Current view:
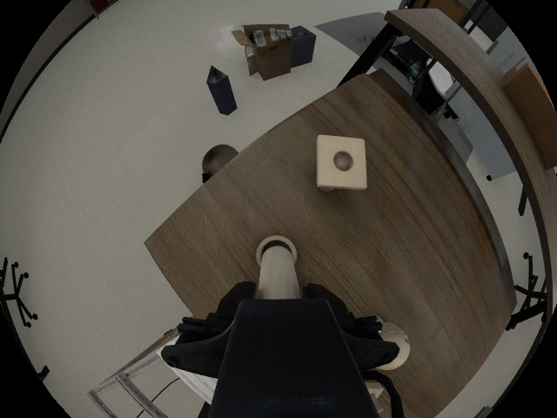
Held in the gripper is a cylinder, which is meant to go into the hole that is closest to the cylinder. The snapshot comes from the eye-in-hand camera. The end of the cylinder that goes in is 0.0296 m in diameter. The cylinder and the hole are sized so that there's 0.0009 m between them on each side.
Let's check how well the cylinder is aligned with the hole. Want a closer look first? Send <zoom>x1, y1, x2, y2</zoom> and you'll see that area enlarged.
<zoom>230, 200, 330, 300</zoom>
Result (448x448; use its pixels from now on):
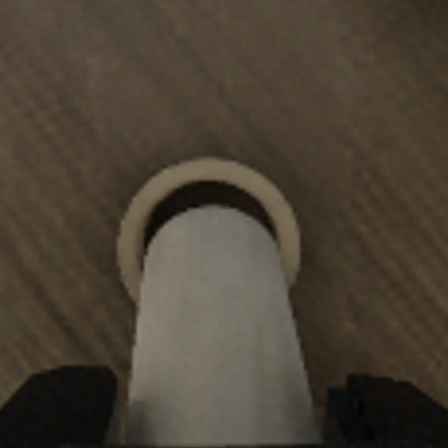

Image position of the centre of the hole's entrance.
(209, 250)

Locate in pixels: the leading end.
(212, 269)

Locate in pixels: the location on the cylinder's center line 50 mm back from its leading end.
(224, 391)

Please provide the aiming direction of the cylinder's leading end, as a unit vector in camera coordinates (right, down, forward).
[-0.05, -0.17, 0.98]

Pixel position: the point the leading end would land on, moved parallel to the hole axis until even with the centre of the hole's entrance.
(212, 265)

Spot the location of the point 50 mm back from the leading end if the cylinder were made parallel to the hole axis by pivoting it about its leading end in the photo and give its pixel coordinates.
(211, 301)

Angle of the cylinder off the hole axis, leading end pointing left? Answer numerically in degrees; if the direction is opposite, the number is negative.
2.4

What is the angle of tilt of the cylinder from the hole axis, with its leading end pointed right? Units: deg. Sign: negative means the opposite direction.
-2.4

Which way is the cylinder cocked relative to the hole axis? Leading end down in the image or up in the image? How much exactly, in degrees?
up, 18.1°

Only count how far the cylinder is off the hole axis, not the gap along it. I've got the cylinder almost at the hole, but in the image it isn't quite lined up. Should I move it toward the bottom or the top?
top

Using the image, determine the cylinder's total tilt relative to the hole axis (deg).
18.2°
